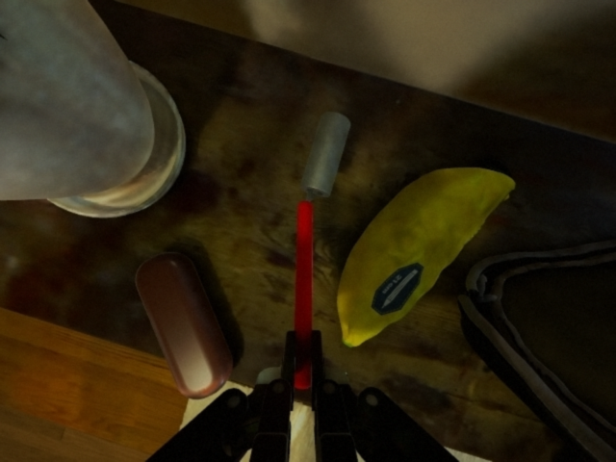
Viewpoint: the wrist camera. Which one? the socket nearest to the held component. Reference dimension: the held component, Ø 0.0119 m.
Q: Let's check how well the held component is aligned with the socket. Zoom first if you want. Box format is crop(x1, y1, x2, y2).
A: crop(240, 170, 340, 270)
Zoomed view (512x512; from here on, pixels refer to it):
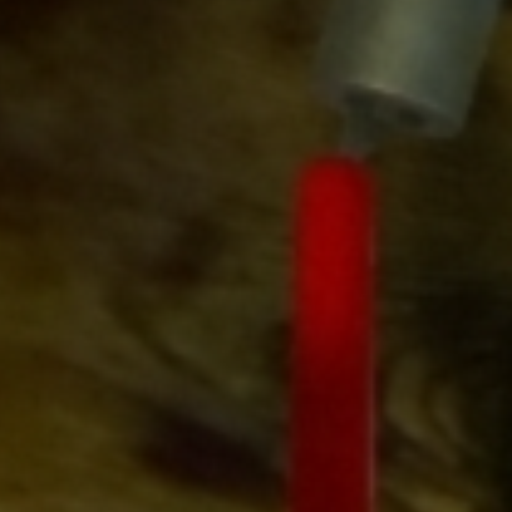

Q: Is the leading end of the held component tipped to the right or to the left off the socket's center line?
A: Left

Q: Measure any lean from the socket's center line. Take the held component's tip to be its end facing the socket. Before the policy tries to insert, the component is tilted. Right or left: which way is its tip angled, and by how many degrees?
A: Left, 14 degrees

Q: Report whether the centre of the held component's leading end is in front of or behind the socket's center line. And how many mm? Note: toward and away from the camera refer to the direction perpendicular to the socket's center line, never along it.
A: Unclear from this view: somewhere between 4 mm in front and 10 mm behind. I'd look again from closer, or from another side.

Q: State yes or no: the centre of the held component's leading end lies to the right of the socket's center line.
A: No

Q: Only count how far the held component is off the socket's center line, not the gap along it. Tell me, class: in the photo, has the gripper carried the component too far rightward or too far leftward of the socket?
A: It has carried it too far leftward.

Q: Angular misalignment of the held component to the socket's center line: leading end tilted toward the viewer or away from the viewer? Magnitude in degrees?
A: Away, 18°

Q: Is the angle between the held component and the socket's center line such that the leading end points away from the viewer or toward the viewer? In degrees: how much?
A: Away, 18°

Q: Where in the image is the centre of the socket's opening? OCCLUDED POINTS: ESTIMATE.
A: (384, 110)

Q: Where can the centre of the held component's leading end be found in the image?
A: (336, 167)

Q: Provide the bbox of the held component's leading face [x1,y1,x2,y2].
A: [301, 151, 371, 183]

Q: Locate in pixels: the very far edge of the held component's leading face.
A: (335, 183)

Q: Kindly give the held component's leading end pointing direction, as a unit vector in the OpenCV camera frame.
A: [0.01, -0.94, 0.33]

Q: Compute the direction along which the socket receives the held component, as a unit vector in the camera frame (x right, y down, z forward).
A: [0.28, -0.96, 0.05]

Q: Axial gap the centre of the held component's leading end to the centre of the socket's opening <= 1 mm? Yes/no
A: No

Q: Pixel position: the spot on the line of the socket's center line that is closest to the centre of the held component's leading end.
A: (366, 171)

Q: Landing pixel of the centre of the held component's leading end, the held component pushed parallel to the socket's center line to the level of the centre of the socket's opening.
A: (354, 108)

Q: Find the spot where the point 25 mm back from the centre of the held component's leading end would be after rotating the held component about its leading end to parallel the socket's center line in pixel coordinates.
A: (291, 317)
